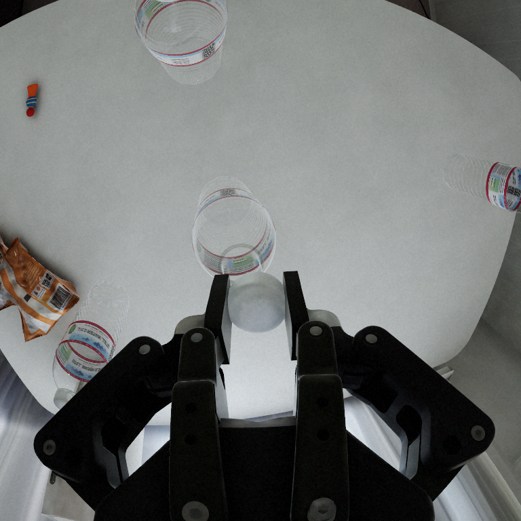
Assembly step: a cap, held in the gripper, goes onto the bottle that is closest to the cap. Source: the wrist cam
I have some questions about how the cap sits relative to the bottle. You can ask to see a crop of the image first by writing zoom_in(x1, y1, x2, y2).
zoom_in(200, 230, 310, 340)
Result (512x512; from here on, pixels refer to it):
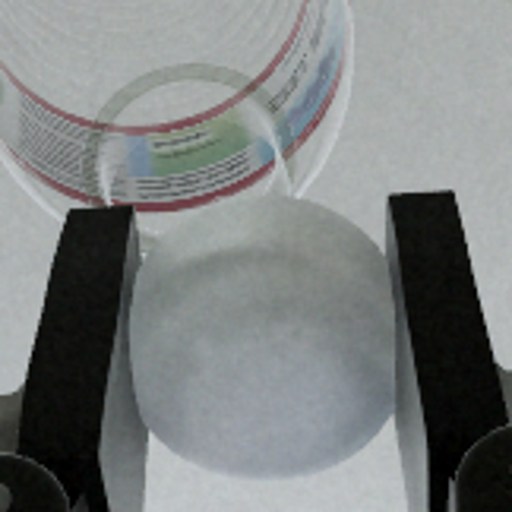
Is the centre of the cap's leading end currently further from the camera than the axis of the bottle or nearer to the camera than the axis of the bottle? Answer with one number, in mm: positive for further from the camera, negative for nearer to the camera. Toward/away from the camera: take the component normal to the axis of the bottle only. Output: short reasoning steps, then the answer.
Leading end at (265, 317), bottle at (200, 203)
Gap along the axis ≈ 25.5 mm
Pushed straight on, it lands at (228, 201)
Its miss has a component of 6.1 px further from the camera
Scale that way ≈ 7.17 px/mm
Offset = 6.1 / 7.17 = 0.9 mm
Answer: 0.9
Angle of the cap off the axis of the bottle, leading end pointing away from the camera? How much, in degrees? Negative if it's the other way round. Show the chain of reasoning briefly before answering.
Leading end at (265, 317)
10 mm back along its center line: (264, 367)
If it were straight, that would be at (283, 373)
The difference has a component of 10.1 px nearer to the camera
At about 8.1 px/mm, that's 10.1 / 8.1 = 1.2 mm
Its rear end leans asin(1.2 / 10) = 7° that way, so its leading end points further from the camera
Answer: 7
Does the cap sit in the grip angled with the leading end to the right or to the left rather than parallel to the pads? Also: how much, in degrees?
Right, 1°
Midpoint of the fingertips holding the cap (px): (262, 273)
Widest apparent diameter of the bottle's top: 185 px
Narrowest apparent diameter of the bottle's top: 160 px
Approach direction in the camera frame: [-0.19, -0.43, 0.88]
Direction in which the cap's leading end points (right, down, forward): [-0.01, -0.36, 0.93]
